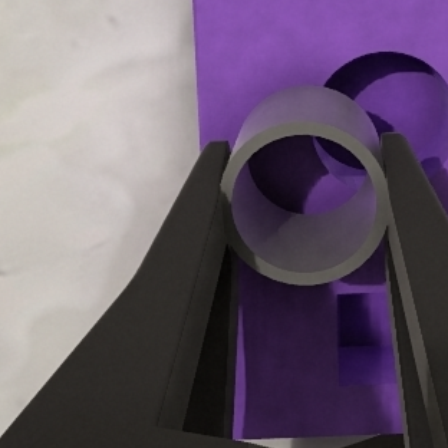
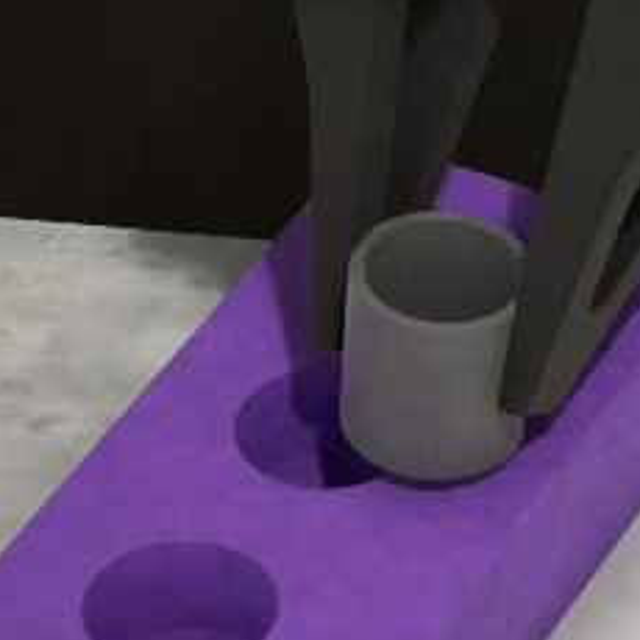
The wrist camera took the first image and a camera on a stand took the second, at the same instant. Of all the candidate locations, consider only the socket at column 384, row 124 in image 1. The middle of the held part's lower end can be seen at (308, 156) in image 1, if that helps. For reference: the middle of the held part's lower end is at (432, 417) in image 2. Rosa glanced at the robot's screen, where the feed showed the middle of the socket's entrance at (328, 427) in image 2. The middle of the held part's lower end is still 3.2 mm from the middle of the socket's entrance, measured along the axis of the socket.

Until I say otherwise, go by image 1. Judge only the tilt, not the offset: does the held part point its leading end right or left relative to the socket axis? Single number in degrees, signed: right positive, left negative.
4.5

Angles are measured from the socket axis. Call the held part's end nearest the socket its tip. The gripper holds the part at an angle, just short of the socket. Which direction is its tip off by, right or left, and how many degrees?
Right, 4.5 degrees

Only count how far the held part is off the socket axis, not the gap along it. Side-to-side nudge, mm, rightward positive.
12 mm

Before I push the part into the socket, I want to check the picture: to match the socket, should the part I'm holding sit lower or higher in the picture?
higher

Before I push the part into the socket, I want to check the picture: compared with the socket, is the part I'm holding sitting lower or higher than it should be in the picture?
lower
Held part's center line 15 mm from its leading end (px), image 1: (305, 184)
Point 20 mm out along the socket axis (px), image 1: (403, 156)
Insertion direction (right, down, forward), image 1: [-0.02, -0.20, 0.98]
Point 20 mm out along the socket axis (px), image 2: (323, 303)
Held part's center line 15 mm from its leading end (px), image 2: (439, 327)
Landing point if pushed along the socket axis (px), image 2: (432, 437)
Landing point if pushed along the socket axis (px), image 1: (307, 151)

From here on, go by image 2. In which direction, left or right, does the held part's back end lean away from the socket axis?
Right

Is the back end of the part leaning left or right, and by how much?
Right, 4.2°
